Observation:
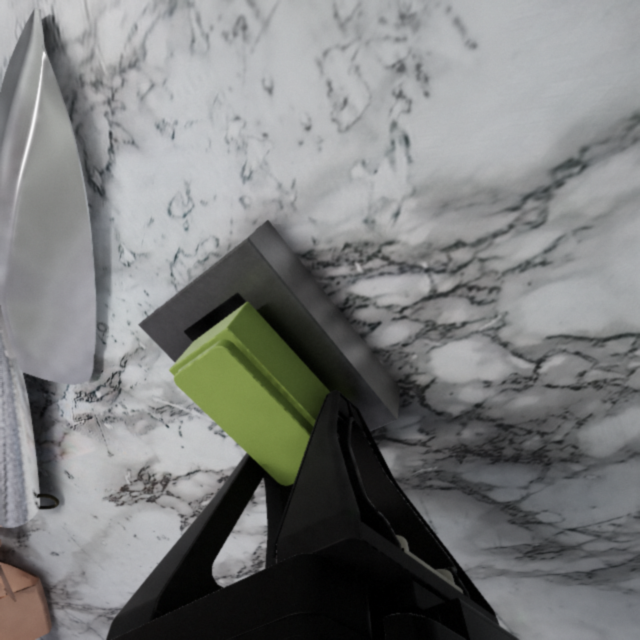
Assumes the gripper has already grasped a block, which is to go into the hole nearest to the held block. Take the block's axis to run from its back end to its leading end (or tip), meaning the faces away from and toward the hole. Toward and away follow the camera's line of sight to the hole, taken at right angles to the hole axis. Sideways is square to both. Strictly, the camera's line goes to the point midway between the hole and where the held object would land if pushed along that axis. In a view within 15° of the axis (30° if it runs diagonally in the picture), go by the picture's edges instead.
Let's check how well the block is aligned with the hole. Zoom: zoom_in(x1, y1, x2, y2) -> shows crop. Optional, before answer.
zoom_in(120, 210, 420, 510)
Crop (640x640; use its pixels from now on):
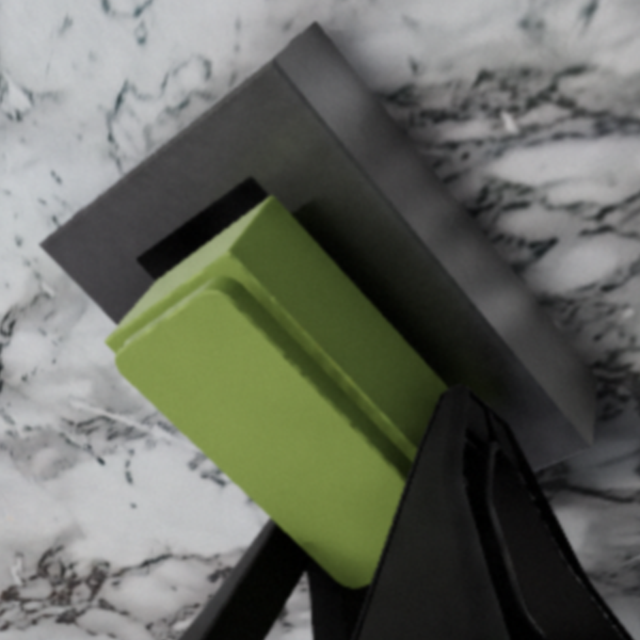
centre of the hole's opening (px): (303, 344)
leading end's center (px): (331, 365)
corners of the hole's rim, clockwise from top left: (134, 259), (251, 175), (469, 428), (347, 485)
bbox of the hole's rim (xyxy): [134, 175, 469, 485]
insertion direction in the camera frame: [0.21, -0.48, 0.85]
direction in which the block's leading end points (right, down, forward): [0.21, -0.49, 0.85]
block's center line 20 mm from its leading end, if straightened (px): (294, 439)
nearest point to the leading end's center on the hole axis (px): (290, 367)
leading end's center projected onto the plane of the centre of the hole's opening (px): (343, 342)
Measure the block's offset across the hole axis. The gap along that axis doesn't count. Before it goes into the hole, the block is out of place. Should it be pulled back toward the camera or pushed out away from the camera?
Pushed out
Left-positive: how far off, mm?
-6 mm
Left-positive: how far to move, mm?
6 mm
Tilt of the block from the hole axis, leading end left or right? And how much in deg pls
left, 0.4°
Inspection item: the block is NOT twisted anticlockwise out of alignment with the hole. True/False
False
